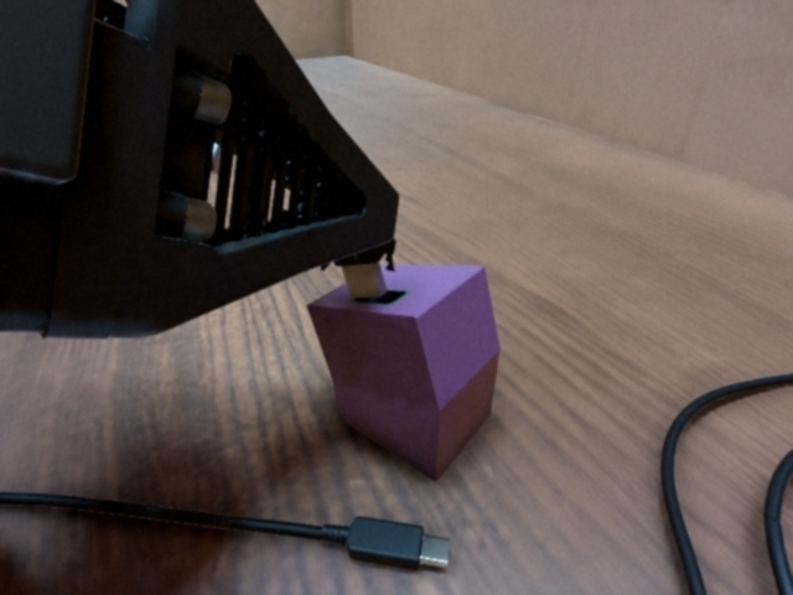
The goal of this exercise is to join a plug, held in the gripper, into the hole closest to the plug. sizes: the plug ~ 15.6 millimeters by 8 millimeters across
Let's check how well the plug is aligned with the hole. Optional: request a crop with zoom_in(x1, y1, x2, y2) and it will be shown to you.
zoom_in(320, 210, 460, 350)
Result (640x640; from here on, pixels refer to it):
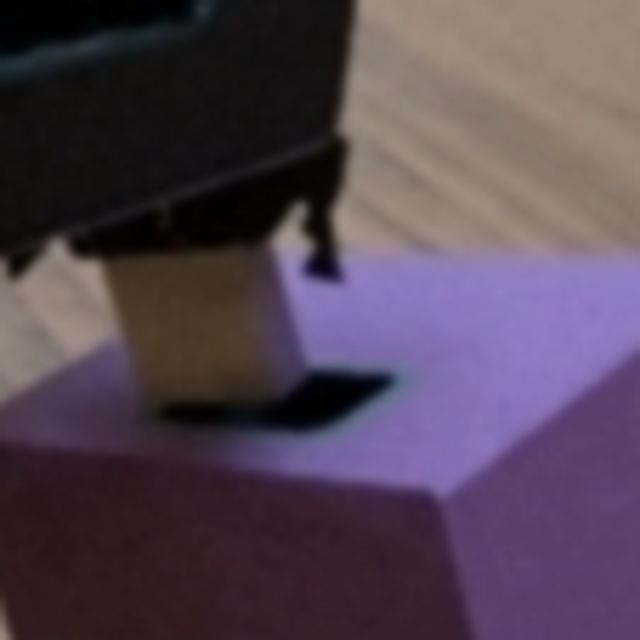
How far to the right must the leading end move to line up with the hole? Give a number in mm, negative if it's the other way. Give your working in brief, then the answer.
Leading end at [225, 388], hole at [274, 397]
Gap along the axis ≈ 1.4 mm
Pushed straight in, it lands at [230, 406]
Its miss has a component of 45.0 px to the left
Scale that way ≈ 14.25 px/mm
Offset = 45.0 / 14.25 = 3.2 mm
Answer: 3.2
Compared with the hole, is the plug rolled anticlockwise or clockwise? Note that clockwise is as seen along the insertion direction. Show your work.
Across its leading end, its midline runs from [157, 390] to [295, 385]
Matched to the hole, that would run from [167, 384] to [286, 392]
So it's rolled about 11° anticlockwise
Answer: Anticlockwise
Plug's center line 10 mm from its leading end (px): [186, 255]
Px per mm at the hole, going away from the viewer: 4.8
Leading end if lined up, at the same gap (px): [269, 379]
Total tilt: 0°
